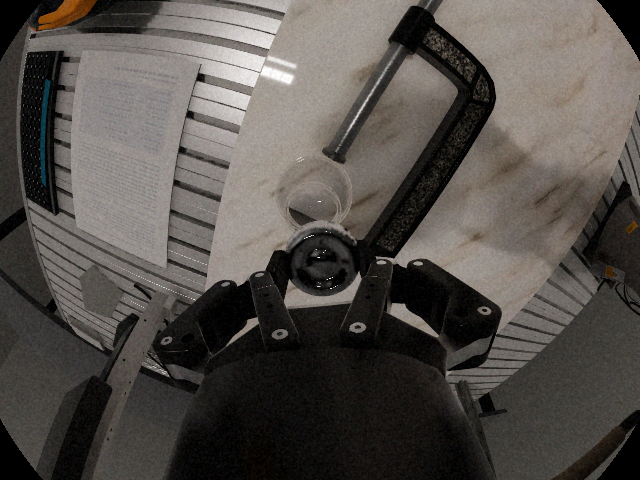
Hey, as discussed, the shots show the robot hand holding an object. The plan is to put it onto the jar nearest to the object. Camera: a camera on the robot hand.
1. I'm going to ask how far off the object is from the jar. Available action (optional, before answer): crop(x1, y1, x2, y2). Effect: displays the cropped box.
crop(250, 160, 430, 340)
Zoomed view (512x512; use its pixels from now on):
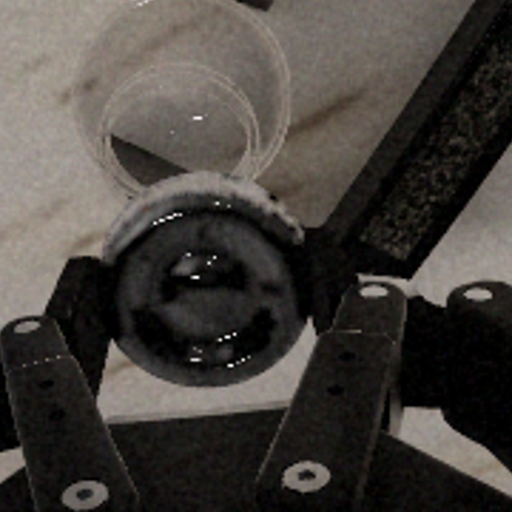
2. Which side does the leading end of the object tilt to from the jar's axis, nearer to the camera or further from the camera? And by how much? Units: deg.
13° further
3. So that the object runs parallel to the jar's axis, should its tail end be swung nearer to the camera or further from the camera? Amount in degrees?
13° further
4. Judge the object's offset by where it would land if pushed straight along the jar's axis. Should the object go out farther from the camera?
No
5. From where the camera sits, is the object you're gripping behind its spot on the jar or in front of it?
Behind
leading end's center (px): [205, 273]
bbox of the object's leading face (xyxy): [100, 171, 310, 365]
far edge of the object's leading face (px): [202, 365]
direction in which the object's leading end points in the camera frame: [0.01, -0.32, 0.95]
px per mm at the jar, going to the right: 3.5
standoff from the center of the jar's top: 41 mm
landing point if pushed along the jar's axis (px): [204, 193]
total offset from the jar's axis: 14 mm
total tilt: 13°
